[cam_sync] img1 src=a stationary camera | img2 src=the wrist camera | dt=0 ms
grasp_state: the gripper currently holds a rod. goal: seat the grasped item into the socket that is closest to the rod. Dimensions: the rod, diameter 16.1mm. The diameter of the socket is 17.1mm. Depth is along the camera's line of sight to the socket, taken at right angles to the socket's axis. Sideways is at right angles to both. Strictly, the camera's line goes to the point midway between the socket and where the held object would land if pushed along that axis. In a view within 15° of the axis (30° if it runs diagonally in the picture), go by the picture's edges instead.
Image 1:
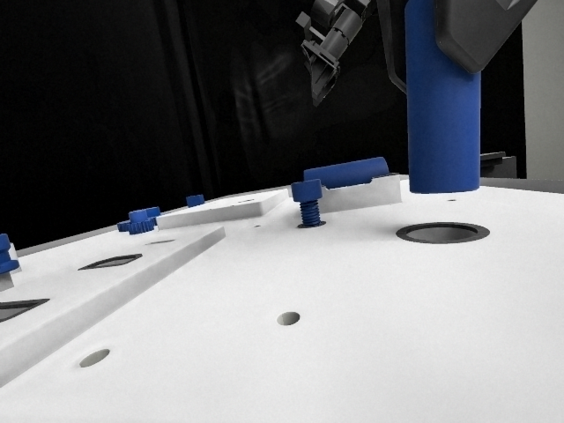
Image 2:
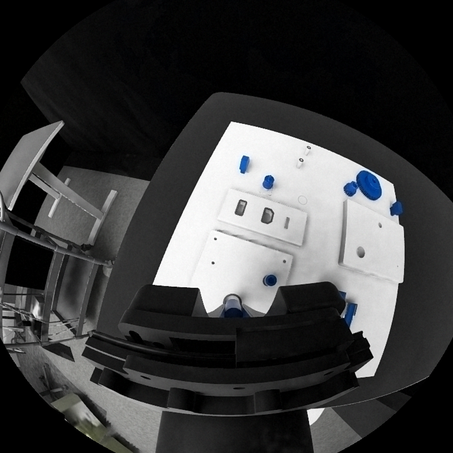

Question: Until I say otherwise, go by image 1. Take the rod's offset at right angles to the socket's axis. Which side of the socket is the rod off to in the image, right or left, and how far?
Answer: Right, 1.6 mm
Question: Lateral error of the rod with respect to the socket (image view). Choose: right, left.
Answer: Right
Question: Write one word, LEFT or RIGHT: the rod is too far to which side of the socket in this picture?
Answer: RIGHT
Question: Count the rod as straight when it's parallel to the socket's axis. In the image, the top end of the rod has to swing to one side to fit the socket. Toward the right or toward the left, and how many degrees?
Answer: Toward the left, 3°
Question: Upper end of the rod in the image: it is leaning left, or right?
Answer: right
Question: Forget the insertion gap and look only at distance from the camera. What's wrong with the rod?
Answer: Too far from the camera.
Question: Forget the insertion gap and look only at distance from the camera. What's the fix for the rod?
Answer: Move it toward the camera.
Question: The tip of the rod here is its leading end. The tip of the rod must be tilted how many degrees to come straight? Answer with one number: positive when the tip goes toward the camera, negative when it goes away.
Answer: -3°
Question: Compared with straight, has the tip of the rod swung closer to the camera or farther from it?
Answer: closer
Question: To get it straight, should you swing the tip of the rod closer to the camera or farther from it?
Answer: farther
